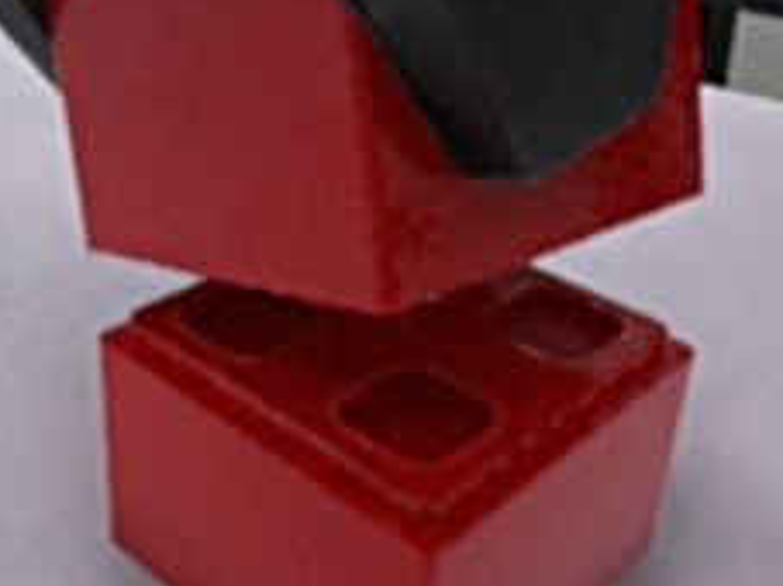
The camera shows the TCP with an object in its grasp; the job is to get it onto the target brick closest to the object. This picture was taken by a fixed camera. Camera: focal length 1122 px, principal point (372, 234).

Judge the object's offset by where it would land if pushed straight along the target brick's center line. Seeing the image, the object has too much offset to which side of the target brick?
The left
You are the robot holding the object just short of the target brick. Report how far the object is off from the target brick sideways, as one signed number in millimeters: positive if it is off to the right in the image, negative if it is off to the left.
-1.4 mm
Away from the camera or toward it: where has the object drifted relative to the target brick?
Away from it
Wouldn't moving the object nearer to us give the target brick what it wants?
Yes
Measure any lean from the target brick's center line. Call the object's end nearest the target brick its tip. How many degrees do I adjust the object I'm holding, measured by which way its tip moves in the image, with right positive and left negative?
-10°
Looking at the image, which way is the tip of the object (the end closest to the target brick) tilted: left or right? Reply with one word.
right
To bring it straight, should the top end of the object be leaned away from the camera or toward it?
Lean it 14 degrees toward the camera.
